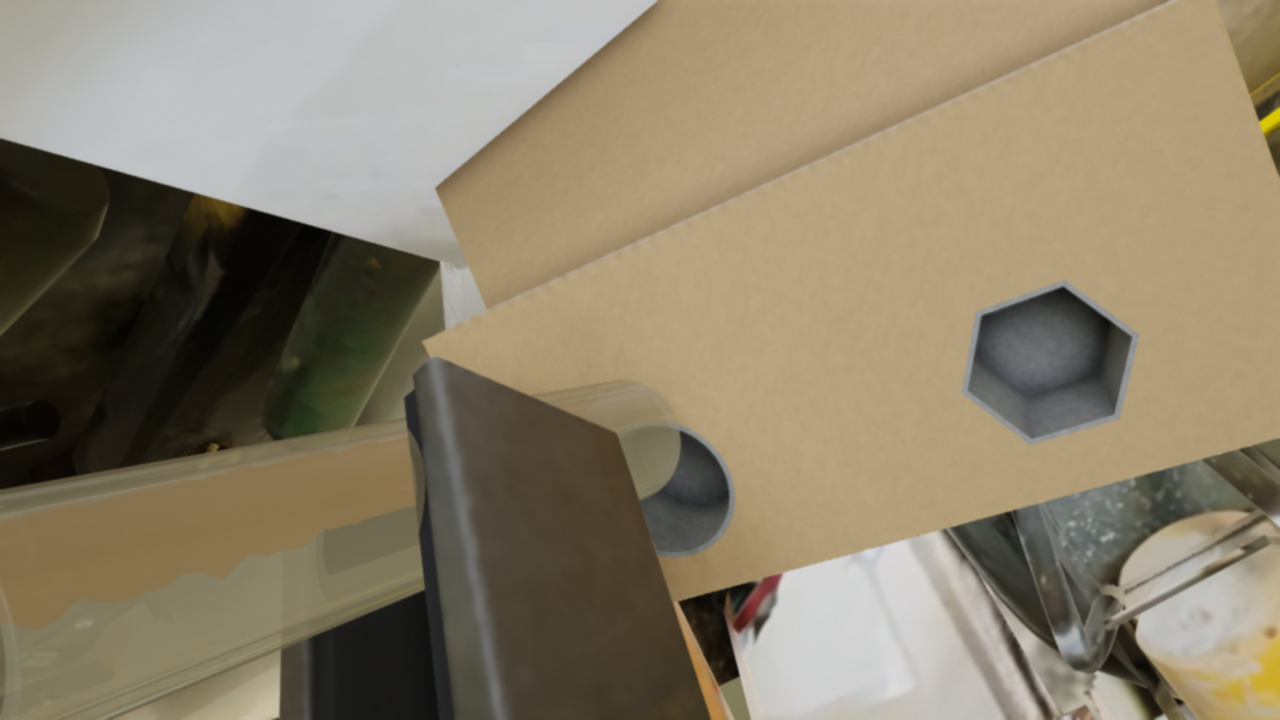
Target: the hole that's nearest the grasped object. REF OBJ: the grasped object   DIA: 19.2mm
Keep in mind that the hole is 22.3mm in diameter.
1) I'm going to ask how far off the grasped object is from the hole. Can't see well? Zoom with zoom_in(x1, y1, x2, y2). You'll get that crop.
zoom_in(120, 40, 800, 720)
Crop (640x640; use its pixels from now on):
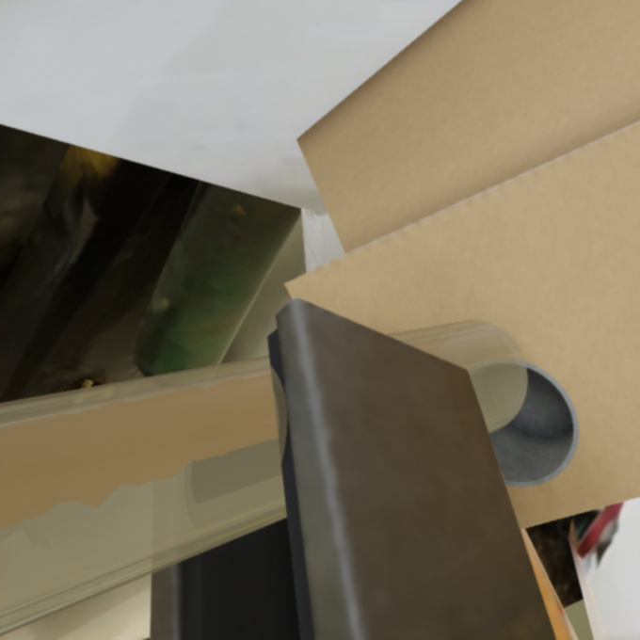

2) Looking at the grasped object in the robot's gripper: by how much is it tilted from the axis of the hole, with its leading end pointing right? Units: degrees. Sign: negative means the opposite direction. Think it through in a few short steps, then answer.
Leading end at (476, 376)
50 mm back along its center line: (279, 434)
If it were straight, that would be at (337, 522)
The difference has a component of 61.1 px left
At about 7.46 px/mm, that's 61.1 / 7.46 = 8.2 mm
Its tail end leans asin(8.2 / 50) = 9° that way, so its leading end points right
=> 9

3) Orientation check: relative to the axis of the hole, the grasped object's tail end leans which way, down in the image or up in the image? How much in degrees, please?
11° up

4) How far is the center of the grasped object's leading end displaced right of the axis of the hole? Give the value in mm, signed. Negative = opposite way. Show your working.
Leading end at (476, 376), hole at (510, 423)
Gap along the axis ≈ 3.7 mm
Pushed straight in, it lands at (484, 368)
Its miss has a component of 27.3 px left
Scale that way ≈ 5.53 px/mm
Offset = 27.3 / 5.53 = 4.9 mm
=> -4.9

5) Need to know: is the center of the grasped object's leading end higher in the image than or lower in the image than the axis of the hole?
higher
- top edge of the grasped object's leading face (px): (482, 320)
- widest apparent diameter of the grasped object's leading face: 114 px
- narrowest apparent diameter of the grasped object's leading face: 98 px
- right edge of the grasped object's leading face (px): (528, 384)
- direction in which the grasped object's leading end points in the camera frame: [0.47, -0.07, 0.88]
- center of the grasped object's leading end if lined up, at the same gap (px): (504, 432)
